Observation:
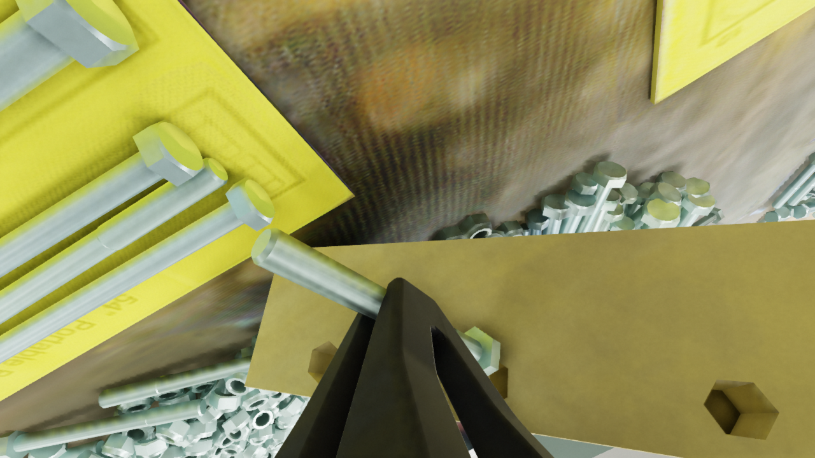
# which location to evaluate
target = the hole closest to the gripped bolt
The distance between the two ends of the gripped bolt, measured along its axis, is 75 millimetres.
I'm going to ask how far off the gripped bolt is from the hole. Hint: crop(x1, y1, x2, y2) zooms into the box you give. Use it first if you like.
crop(360, 248, 570, 458)
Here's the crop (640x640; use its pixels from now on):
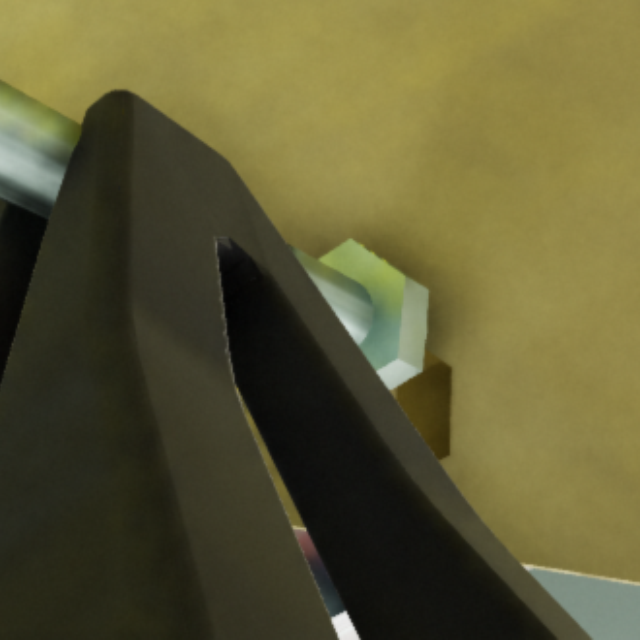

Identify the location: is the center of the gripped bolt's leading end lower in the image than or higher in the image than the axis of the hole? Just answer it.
Higher

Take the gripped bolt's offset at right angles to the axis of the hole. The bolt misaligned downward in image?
No

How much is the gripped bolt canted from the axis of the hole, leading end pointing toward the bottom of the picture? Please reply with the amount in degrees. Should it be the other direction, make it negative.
2.8

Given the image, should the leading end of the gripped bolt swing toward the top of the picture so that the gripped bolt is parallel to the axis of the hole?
Yes

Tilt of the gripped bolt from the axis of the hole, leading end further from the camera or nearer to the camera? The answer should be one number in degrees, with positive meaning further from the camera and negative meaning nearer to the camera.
-18.0

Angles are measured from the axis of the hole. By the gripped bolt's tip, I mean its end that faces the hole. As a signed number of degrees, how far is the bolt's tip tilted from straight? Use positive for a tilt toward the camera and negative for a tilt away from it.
+18.0°
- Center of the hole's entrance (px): (380, 402)
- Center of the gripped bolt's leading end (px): (371, 330)
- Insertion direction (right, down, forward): [0.43, 0.40, 0.81]
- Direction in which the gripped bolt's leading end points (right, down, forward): [0.65, 0.47, 0.60]
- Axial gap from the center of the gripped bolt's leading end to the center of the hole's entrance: 3 mm
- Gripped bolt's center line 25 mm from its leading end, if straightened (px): (286, 291)
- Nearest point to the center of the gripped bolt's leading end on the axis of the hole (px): (372, 400)
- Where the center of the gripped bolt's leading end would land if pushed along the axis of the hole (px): (378, 334)
